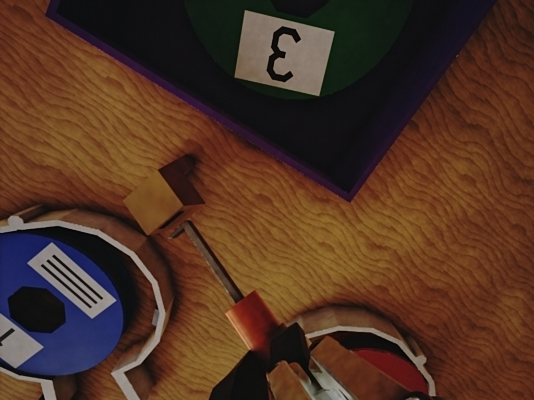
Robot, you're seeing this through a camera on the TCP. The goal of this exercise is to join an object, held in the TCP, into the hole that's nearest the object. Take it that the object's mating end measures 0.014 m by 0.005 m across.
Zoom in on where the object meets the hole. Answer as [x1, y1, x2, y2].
[110, 180, 240, 310]
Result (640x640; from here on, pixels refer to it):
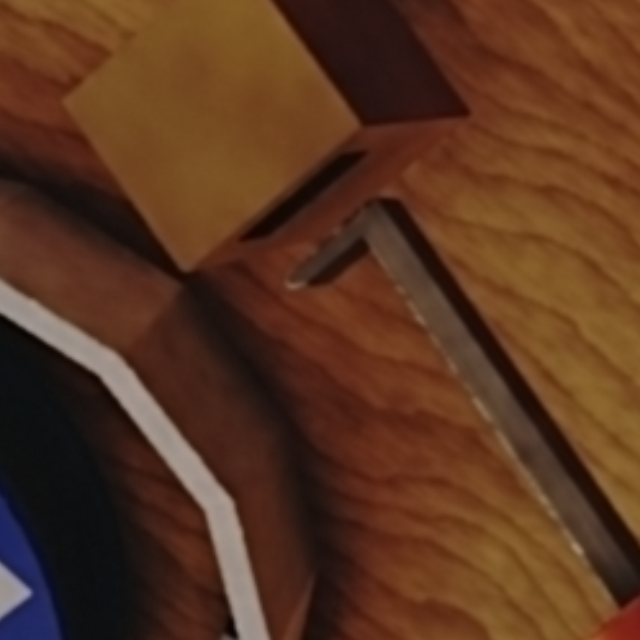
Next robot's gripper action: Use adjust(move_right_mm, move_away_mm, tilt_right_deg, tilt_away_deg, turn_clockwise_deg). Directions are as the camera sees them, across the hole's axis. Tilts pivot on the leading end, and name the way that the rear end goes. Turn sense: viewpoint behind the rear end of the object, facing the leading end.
adjust(-0.6, -2.8, 1, 8, -3)
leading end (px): (340, 236)
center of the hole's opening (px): (303, 195)
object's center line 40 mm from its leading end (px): (549, 543)
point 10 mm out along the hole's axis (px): (357, 270)
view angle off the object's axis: 71°
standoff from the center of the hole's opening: 5.4 mm
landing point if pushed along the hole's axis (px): (312, 197)
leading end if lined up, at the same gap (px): (332, 236)
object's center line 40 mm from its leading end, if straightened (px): (557, 537)
